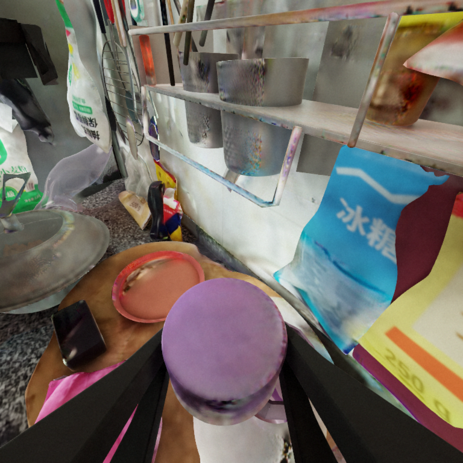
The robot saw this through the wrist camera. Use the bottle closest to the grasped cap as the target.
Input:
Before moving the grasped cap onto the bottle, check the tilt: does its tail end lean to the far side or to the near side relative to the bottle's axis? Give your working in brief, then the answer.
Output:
Leading end at [224, 355]
20 mm back along its center line: [224, 335]
If it were straight, that would be at [225, 333]
The difference has a component of 2.5 px to the near side
At about 2.48 px/mm, that's 2.5 / 2.48 = 1.0 mm
Its tail end leans asin(1.0 / 20) = 3° that way, so its leading end points to the far side
So: Near side
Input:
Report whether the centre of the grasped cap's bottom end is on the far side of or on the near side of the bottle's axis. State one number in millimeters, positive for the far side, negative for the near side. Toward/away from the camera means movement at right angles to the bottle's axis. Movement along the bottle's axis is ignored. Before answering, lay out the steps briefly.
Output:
Leading end at [224, 355], bottle at [277, 356]
Gap along the axis ≈ 15.3 mm
Pushed straight on, it lands at [224, 369]
Its miss has a component of 29.1 px to the near side
Scale that way ≈ 2.07 px/mm
Offset = 29.1 / 2.07 = 14.1 mm
So: -14.1
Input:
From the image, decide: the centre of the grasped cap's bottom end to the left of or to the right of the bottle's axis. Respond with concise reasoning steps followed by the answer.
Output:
Leading end at [224, 355], bottle at [277, 356]
Gap along the axis ≈ 15.3 mm
Pushed straight on, it lands at [224, 369]
Its miss has a component of 49.8 px left
Scale that way ≈ 2.02 px/mm
Offset = 49.8 / 2.02 = 24.7 mm
So: Left
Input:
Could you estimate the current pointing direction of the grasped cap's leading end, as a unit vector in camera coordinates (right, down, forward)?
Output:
[-0.03, 0.75, 0.66]
